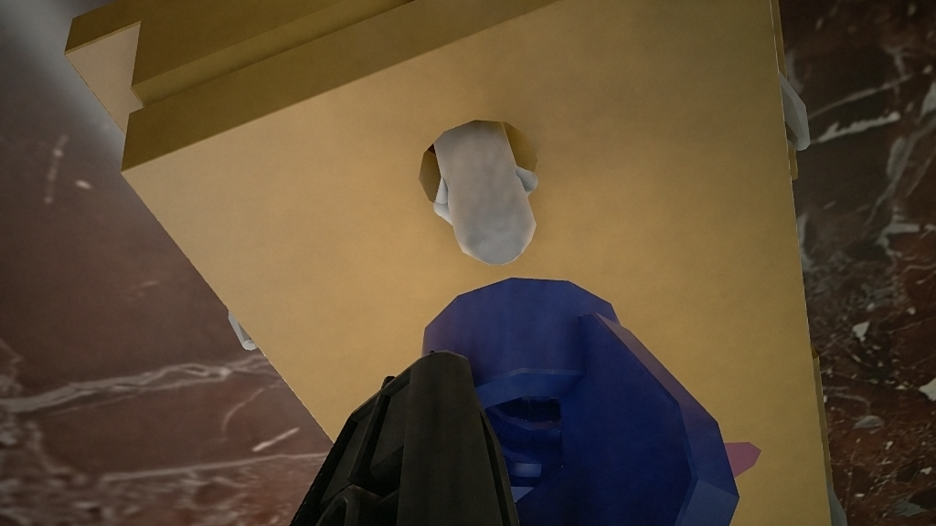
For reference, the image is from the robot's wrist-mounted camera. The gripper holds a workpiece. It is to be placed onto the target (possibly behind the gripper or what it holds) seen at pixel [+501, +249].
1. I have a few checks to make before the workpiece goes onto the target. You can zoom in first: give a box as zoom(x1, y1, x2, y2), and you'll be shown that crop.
zoom(320, 66, 780, 526)
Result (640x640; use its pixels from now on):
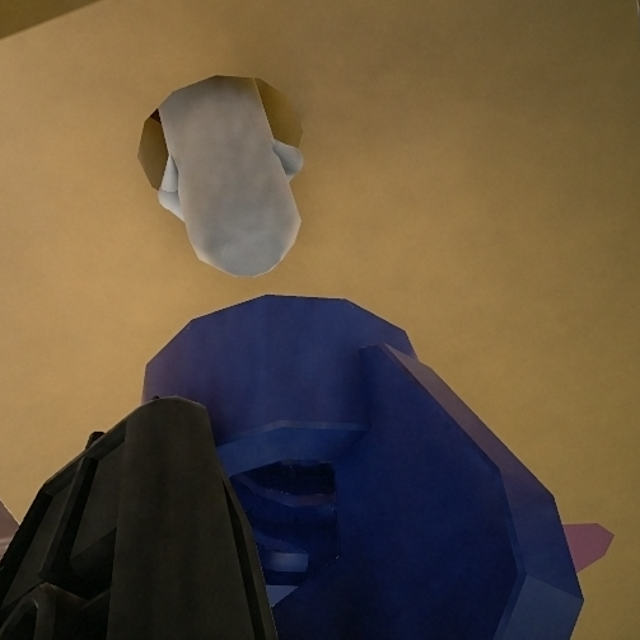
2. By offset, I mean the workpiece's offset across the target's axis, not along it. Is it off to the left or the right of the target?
left
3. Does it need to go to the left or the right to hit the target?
right
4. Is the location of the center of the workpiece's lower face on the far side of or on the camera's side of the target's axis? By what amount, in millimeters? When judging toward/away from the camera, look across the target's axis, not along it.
3.0 mm to the far side
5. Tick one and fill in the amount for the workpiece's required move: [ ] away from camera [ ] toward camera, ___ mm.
Toward camera, 3.0 mm
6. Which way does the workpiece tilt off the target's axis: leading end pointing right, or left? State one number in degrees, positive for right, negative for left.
7
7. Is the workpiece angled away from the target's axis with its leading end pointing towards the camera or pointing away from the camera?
Away
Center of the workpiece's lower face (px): (281, 392)
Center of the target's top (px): (252, 255)
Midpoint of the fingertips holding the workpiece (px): (278, 526)
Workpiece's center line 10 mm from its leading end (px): (294, 499)
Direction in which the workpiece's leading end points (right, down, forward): [-0.04, -0.68, 0.73]
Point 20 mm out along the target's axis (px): (307, 448)
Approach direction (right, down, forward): [-0.17, -0.68, 0.71]
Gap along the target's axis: 12.1 mm
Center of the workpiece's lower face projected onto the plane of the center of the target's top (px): (251, 282)
